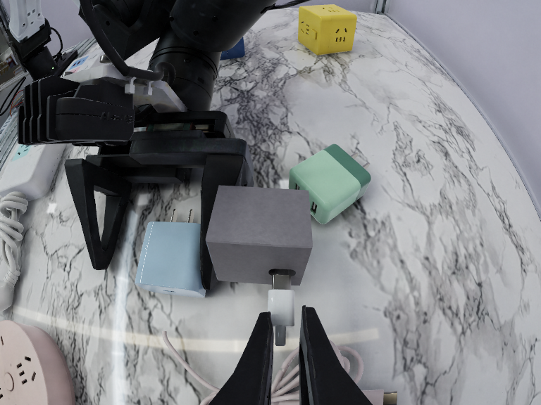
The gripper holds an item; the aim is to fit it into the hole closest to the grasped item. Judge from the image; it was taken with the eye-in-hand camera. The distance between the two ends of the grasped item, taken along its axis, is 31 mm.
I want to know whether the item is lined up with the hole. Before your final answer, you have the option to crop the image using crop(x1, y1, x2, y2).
crop(240, 240, 370, 370)
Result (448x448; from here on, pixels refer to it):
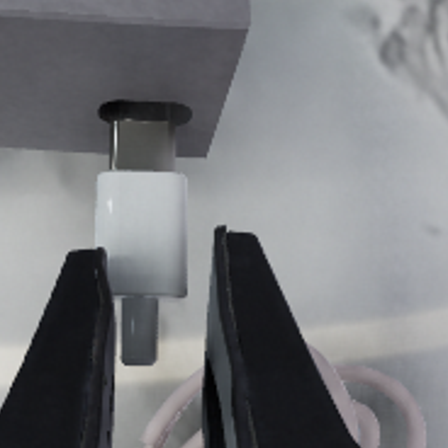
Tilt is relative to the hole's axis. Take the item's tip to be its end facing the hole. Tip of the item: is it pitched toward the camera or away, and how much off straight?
Toward, 7°
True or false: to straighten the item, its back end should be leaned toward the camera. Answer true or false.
true
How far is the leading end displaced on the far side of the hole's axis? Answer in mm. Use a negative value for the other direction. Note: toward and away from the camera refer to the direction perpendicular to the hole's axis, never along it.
+0.7
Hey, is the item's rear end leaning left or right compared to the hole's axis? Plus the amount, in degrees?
0 deg
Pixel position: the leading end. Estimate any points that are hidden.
(143, 123)
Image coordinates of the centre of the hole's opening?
(145, 114)
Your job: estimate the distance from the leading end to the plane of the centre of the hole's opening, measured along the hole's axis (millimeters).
0.9 mm
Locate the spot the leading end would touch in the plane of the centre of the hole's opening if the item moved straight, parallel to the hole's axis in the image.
(143, 116)
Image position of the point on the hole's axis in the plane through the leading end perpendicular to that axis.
(144, 120)
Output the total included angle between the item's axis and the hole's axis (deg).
7 deg
